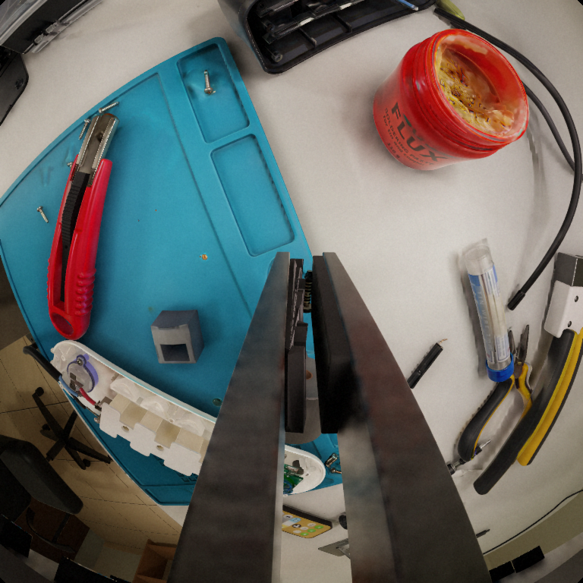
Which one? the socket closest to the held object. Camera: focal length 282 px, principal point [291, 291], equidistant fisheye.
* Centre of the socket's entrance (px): [301, 373]
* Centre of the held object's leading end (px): [304, 310]
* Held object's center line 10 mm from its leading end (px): [309, 282]
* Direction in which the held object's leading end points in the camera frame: [-0.11, 0.88, 0.46]
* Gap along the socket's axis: 20.6 mm
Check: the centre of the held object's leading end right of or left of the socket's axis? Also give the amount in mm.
Left, 4.0 mm
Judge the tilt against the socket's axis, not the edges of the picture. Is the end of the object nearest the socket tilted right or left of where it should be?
right
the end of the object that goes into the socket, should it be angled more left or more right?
left
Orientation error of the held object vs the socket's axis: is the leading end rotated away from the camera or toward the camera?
Away
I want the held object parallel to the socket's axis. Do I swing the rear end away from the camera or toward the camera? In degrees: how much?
Away, 12.1 deg
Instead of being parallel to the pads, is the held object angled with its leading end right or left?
Left
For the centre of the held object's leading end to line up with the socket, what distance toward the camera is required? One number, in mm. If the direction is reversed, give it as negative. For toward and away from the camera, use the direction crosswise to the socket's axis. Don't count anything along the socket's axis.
3.2
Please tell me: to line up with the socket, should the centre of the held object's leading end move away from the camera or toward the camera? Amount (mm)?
Toward, 3.2 mm
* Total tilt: 12.6 deg
